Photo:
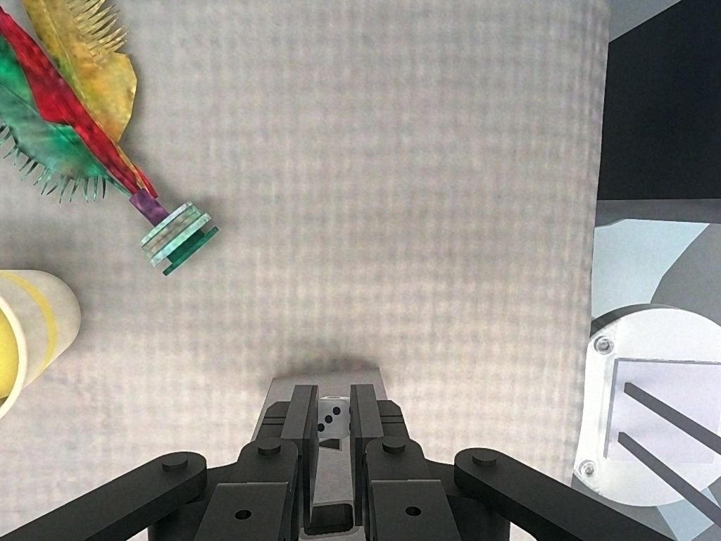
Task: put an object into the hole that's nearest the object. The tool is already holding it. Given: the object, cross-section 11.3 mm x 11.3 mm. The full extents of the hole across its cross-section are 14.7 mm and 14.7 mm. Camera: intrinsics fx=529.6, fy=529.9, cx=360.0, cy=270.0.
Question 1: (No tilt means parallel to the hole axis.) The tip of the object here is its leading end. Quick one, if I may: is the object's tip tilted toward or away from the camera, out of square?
Toward

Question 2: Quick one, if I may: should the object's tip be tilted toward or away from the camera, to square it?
Away

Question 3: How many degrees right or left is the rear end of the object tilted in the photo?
6° right.

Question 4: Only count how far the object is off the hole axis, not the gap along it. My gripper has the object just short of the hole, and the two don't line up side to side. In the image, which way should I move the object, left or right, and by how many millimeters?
Left, 4 mm

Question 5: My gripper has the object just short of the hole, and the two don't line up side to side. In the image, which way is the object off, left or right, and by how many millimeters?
Right, 4 mm

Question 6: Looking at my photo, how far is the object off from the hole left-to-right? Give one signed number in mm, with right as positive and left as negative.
+4 mm
